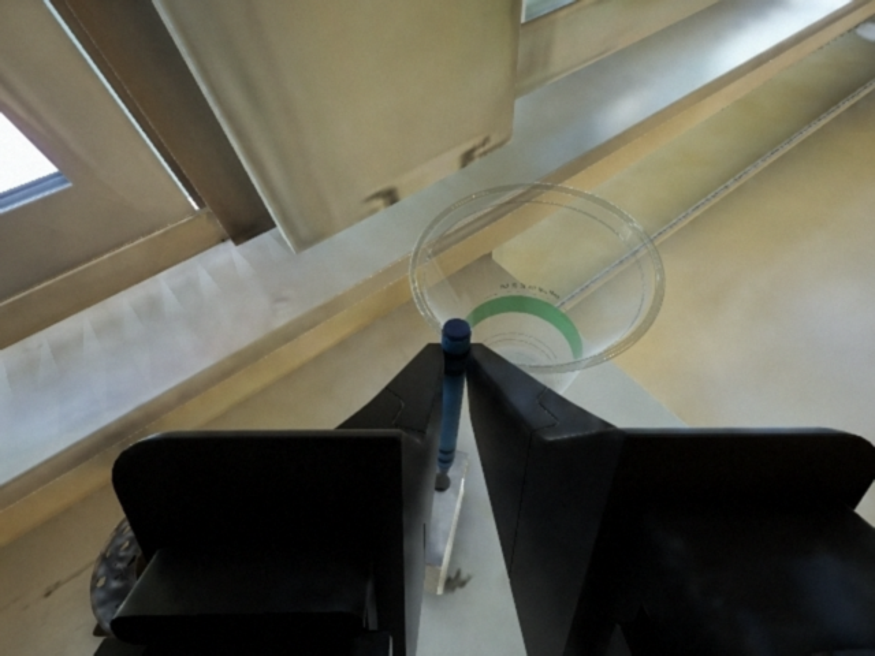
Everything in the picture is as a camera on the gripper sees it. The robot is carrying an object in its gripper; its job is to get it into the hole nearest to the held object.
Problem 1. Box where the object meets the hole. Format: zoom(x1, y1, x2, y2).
zoom(360, 380, 500, 520)
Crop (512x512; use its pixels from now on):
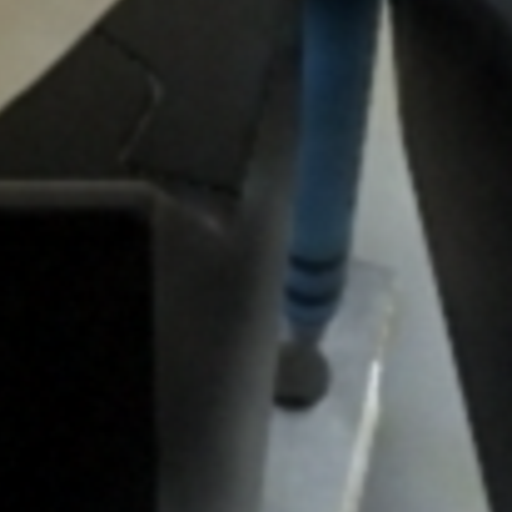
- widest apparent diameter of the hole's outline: 74 px
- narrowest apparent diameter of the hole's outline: 70 px
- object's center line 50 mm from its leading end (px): [328, 87]
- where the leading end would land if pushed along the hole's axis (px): [301, 369]
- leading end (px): [305, 338]
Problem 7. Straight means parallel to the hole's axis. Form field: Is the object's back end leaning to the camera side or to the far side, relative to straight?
The back end leans 5° to the camera side.
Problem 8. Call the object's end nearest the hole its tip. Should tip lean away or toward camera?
toward
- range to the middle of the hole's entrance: 18.0 cm
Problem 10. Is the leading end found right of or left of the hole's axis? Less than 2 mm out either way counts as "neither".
neither
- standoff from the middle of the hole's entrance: 7 mm
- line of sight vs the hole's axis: 28 degrees
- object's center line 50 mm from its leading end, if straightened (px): [342, 53]
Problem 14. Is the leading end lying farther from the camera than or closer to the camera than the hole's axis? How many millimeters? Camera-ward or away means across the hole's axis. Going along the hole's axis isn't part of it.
farther, 1 mm
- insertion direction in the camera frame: [-0.06, 0.76, 0.65]
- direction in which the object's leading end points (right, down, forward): [-0.03, 0.71, 0.70]
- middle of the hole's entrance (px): [294, 374]
